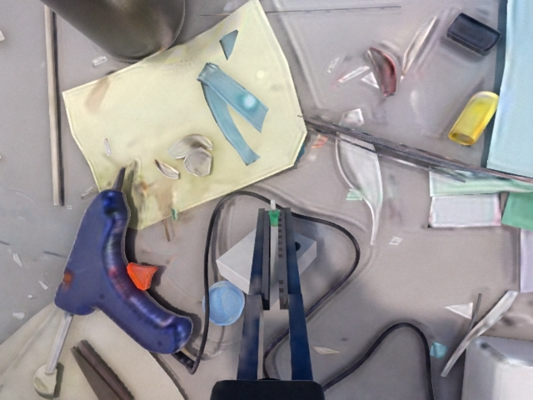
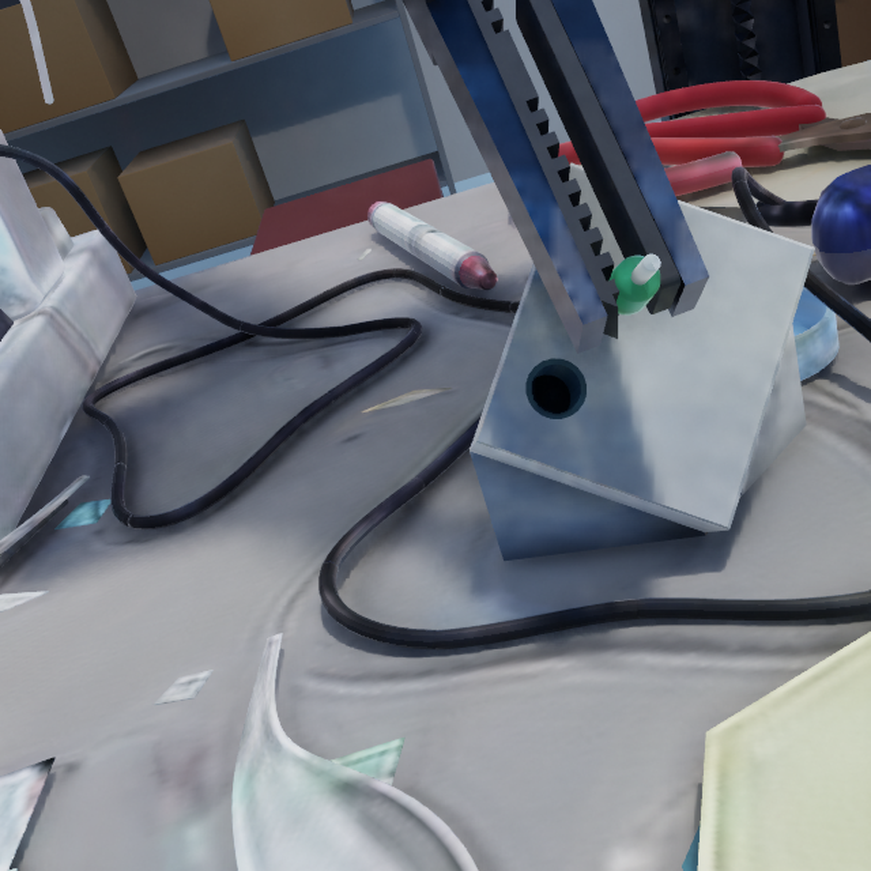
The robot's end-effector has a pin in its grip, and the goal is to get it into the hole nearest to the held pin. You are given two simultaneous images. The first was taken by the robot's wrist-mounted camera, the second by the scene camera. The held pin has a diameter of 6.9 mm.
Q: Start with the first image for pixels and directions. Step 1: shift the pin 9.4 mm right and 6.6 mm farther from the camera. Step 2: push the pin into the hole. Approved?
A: Yes. It's already straight, so go ahead.
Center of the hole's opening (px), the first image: (292, 246)
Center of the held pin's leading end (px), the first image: (275, 223)
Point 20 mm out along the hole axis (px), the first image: (290, 223)
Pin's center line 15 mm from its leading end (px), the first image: (272, 202)
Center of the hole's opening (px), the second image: (556, 388)
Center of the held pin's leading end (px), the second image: (625, 292)
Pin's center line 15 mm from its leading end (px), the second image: (649, 265)
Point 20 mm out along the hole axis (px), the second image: (577, 366)
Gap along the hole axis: 26.0 mm
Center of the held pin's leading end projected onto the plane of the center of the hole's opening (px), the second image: (590, 331)
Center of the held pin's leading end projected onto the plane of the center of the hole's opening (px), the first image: (279, 255)
